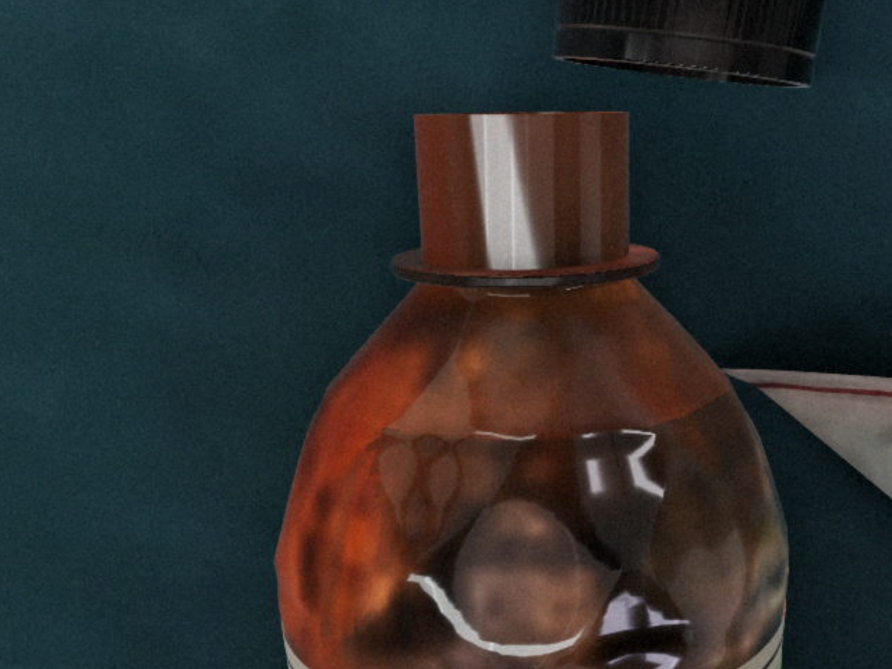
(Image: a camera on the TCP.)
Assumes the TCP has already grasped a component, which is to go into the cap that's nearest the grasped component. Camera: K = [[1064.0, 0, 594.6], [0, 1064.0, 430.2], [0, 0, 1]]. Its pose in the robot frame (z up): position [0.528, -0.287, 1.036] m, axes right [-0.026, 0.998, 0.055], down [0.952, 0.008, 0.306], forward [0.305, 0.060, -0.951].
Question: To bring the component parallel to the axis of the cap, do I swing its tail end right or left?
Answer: Left
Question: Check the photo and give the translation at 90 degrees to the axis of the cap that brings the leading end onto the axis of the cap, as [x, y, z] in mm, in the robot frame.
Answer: [1.5, 17.7, 1.4]
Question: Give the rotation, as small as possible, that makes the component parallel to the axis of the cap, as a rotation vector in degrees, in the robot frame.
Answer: [0, 0, -7]
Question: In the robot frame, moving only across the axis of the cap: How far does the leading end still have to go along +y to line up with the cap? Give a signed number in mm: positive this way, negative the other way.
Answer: 18
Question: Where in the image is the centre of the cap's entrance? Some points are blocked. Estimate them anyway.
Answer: x=680, y=72
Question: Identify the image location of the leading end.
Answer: x=521, y=112
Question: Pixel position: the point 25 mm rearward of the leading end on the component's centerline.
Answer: x=528, y=323
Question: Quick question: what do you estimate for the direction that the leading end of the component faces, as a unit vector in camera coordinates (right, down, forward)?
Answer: [-0.01, -0.95, -0.30]
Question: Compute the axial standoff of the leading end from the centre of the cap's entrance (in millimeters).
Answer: 6
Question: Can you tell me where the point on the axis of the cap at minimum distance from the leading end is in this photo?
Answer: x=673, y=130
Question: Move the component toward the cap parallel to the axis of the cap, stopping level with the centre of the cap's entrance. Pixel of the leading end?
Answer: x=526, y=55
